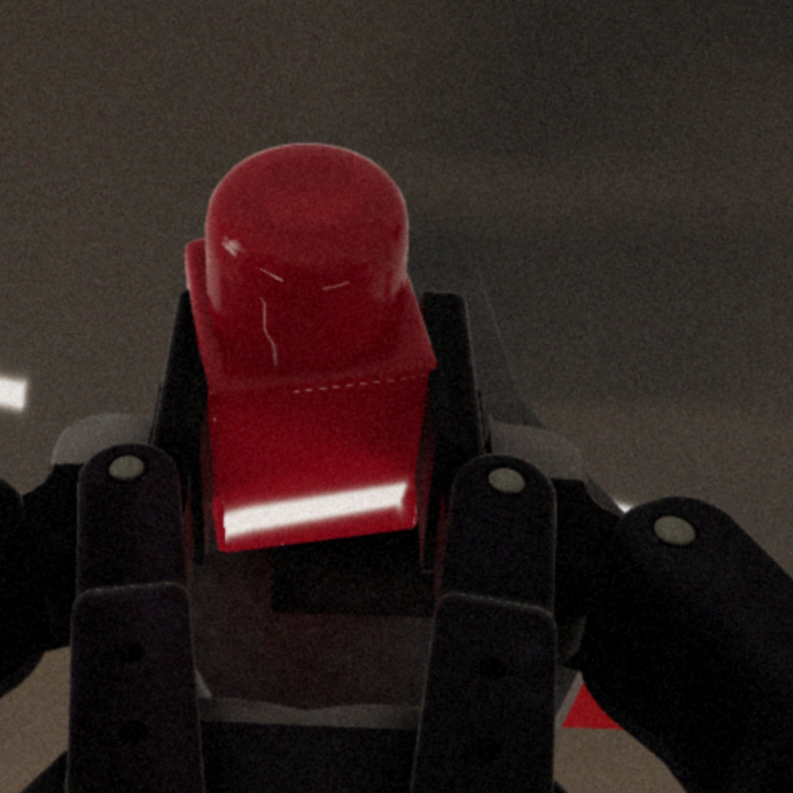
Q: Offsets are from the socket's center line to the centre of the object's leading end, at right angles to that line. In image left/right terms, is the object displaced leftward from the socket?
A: Yes
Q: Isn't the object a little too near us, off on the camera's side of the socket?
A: No
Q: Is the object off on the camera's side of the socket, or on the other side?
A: the other side
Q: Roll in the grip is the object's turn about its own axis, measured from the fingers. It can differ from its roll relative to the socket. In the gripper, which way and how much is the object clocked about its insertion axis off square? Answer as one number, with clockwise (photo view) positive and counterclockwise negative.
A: -11°
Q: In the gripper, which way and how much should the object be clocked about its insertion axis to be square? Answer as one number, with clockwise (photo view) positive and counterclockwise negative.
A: 11°
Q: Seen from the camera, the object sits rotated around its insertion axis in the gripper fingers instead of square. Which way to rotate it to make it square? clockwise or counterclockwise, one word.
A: clockwise
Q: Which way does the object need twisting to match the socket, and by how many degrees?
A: Clockwise, 11°
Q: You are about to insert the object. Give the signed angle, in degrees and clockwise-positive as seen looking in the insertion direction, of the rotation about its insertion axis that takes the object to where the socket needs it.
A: +11°
